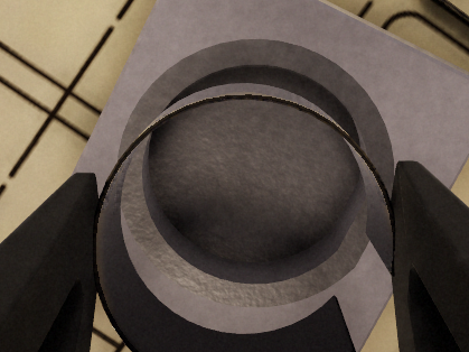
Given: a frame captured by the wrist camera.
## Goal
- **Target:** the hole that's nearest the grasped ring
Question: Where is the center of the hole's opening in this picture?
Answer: [255, 176]
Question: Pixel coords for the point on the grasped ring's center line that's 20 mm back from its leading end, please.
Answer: [244, 242]
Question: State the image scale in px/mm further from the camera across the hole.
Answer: 4.7
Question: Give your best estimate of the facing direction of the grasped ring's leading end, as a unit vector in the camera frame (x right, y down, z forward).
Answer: [0.00, -0.01, 1.00]
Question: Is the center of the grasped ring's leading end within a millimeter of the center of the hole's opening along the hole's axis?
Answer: No
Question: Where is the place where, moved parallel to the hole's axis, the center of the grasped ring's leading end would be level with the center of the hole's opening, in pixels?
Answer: [243, 163]
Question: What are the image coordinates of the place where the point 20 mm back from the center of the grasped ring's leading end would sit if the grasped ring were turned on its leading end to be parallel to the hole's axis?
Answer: [244, 259]
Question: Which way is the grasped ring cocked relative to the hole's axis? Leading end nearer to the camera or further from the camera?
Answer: Further
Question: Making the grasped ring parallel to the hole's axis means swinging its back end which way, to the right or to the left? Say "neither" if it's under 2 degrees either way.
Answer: neither
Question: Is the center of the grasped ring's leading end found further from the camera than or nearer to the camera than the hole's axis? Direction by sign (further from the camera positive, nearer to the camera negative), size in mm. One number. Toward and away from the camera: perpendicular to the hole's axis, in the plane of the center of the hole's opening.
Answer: -2.8
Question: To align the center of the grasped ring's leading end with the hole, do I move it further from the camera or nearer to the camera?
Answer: Further
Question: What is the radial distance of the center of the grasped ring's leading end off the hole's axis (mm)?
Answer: 3.7 mm
